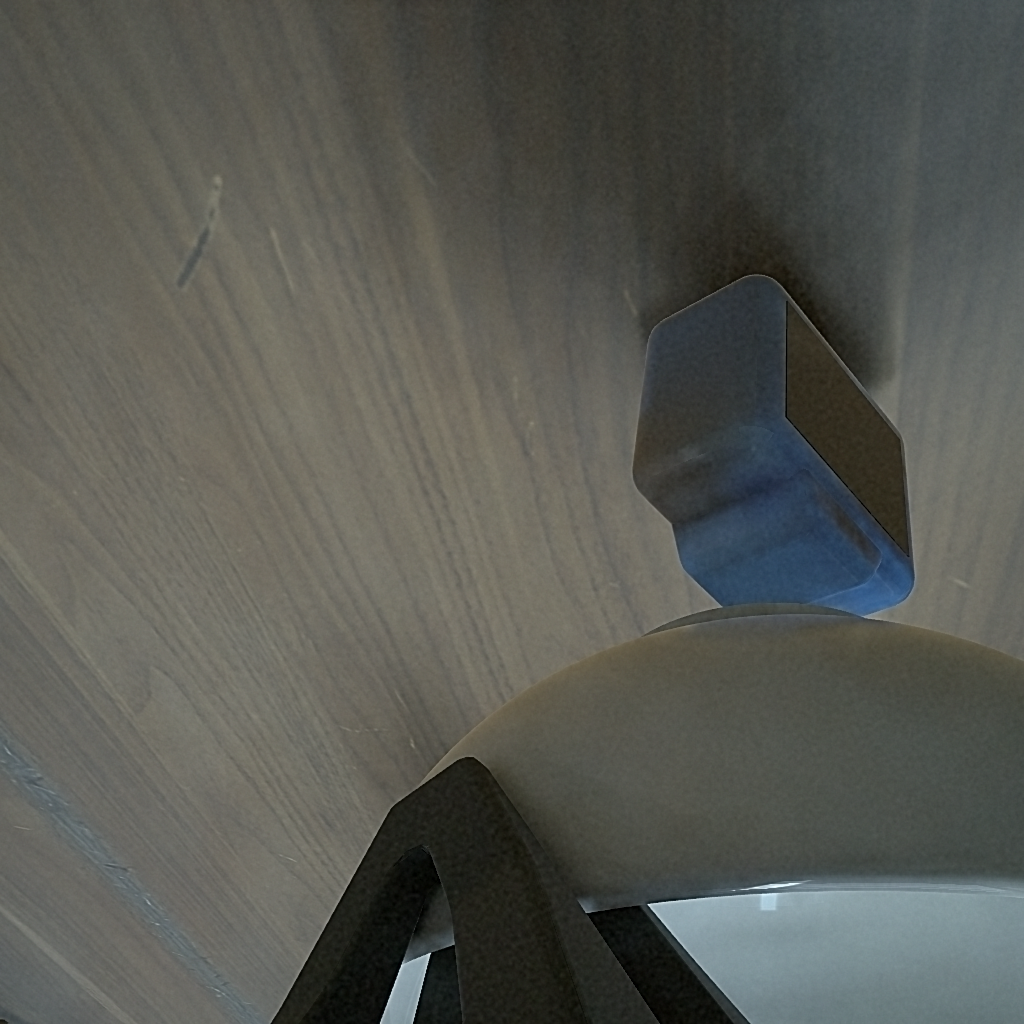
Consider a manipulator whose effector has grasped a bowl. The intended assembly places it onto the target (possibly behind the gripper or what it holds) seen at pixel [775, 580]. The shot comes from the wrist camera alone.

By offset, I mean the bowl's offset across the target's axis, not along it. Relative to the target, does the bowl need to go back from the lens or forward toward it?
Back from the lens, 8.1 mm.
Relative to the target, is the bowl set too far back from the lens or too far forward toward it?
Too far forward toward the lens, 8.1 mm.
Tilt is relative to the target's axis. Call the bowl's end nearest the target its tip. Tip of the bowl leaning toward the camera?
Yes
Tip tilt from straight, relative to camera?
4° toward the camera.
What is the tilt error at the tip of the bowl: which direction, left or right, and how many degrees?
Left, 7°
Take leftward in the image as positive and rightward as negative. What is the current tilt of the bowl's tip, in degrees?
7°
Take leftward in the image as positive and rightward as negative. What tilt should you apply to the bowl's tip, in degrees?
-7°
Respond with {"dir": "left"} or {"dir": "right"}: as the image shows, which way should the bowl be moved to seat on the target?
{"dir": "right"}
